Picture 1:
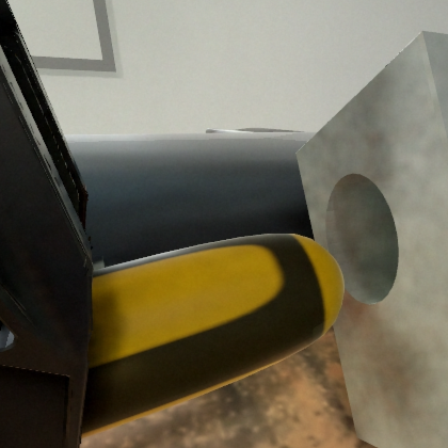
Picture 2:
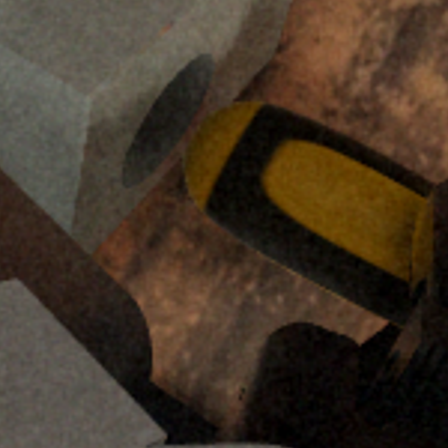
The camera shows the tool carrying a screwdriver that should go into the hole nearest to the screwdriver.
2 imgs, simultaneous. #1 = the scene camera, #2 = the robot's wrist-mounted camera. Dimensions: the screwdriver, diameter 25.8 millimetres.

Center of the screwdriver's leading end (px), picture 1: [336, 275]
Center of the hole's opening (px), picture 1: [357, 240]
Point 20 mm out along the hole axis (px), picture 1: [263, 256]
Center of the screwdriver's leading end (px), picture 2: [192, 134]
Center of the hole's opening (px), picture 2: [169, 120]
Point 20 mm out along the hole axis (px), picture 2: [268, 179]
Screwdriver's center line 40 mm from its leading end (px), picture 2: [387, 239]
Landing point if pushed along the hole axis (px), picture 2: [182, 127]
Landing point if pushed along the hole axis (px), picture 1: [345, 273]

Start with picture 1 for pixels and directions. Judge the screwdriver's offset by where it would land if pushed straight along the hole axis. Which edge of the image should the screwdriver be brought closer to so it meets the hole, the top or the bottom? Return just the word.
top

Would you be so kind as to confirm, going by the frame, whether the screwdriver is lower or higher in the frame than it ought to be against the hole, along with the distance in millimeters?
Lower, 6 mm

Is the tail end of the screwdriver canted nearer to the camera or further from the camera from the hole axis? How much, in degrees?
Further, 2°

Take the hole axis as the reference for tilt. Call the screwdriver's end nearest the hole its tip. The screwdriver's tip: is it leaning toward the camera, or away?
toward

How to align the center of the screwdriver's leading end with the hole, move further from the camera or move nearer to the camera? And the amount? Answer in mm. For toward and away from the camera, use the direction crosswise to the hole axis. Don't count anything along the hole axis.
Nearer, 7 mm

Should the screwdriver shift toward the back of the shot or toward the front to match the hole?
Toward the front

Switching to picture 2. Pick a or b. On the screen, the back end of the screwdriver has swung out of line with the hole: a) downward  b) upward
b

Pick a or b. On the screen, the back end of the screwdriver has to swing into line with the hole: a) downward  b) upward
a
